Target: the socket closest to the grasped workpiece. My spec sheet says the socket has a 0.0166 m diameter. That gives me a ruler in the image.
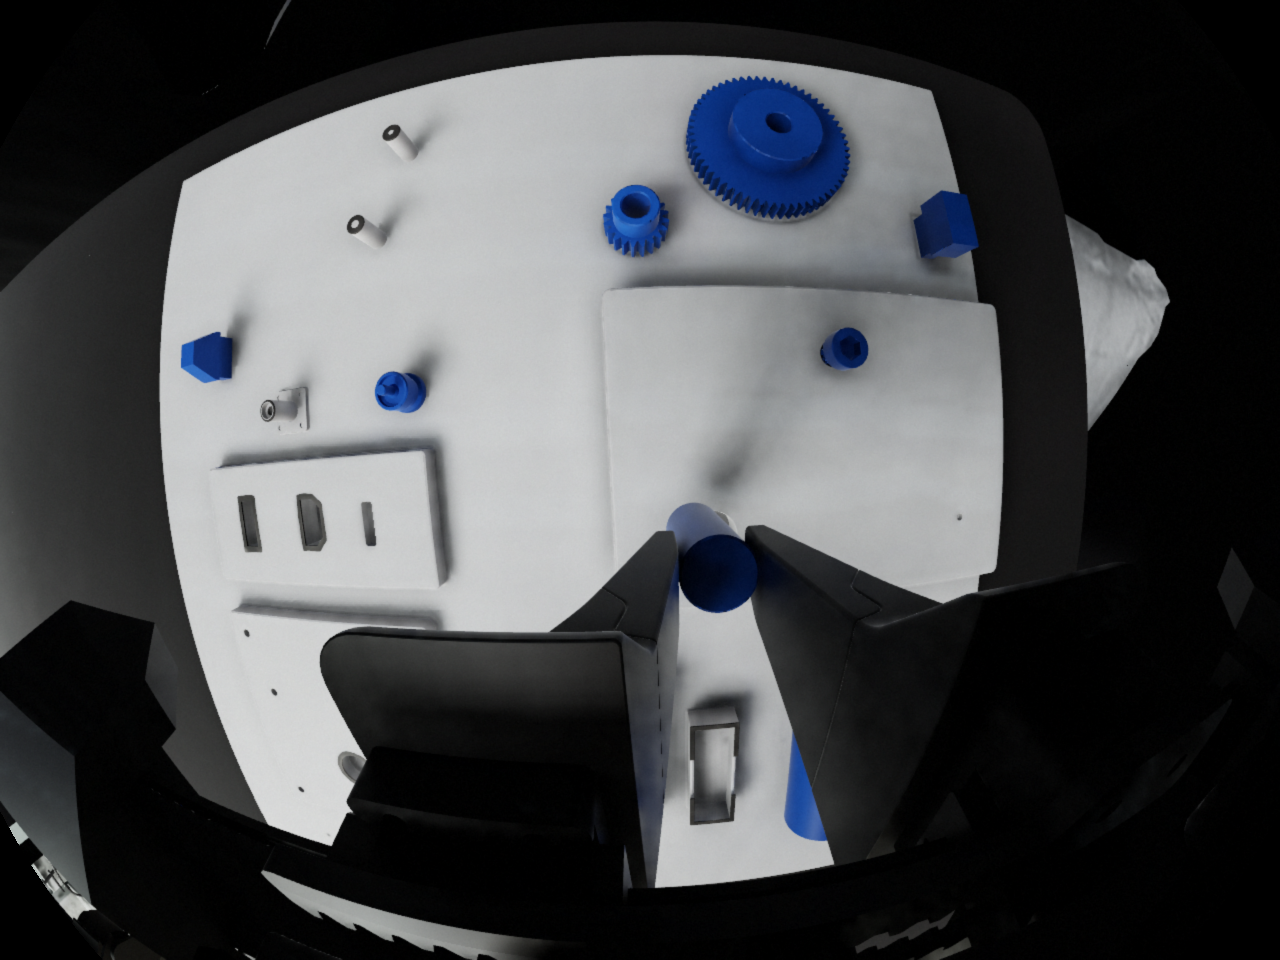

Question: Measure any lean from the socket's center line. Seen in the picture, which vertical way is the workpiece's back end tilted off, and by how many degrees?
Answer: Up, 1.5°

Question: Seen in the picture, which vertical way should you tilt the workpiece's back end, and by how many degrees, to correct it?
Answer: Down, 1.5°

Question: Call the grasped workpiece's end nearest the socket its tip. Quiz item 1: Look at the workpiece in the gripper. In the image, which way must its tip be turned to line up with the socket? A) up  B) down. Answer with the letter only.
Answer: A

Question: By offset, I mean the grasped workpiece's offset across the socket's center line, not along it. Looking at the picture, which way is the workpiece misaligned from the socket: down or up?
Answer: Up

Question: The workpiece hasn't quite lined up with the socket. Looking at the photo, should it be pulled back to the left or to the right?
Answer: It should be pulled back to the right.

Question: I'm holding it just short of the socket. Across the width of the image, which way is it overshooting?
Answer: To the left.

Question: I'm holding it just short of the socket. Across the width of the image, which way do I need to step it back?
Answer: To the right.
